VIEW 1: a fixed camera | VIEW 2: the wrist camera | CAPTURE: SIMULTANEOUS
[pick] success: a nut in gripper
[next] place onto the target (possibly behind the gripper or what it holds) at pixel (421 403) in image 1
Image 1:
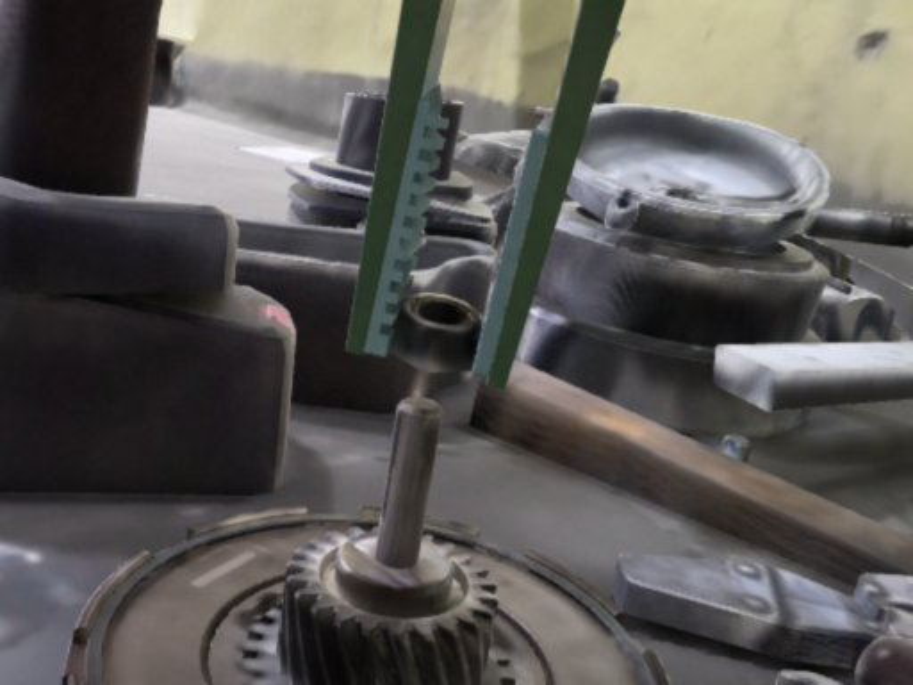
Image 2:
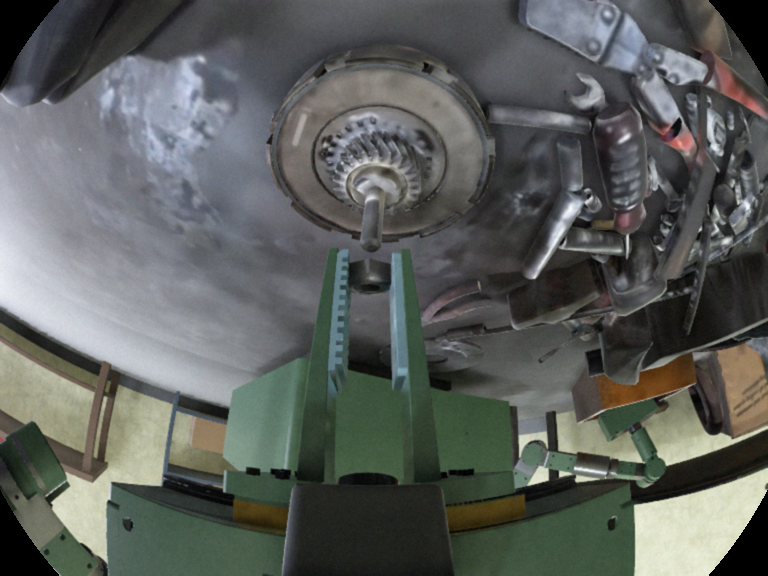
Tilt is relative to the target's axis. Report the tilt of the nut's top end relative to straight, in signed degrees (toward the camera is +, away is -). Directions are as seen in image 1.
+11°
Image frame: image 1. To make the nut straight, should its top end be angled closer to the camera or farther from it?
It should be angled farther from the camera.
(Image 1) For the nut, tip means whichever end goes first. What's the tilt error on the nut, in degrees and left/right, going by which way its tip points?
3° left
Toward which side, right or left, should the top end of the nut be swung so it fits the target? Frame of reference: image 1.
left
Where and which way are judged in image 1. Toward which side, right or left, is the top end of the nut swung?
right
